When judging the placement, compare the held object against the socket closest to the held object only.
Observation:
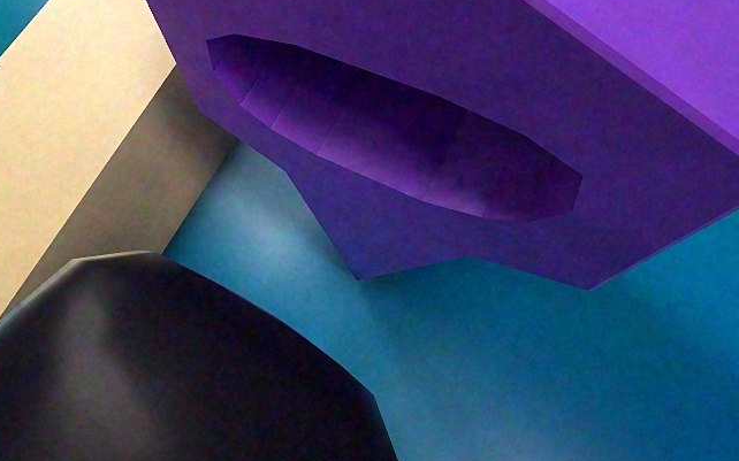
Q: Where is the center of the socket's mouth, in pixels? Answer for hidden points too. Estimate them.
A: [362, 131]
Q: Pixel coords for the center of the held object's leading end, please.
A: [254, 318]
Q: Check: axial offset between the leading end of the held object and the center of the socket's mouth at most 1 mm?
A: No
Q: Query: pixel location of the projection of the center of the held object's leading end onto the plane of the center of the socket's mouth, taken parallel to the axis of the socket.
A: [360, 130]
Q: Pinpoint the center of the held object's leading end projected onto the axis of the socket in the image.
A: [256, 320]
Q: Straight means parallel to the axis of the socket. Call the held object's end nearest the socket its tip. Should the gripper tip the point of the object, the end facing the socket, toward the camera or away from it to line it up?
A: Toward the camera
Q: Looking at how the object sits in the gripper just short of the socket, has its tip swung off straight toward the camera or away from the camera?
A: Its tip has swung 13.6° away from the camera.
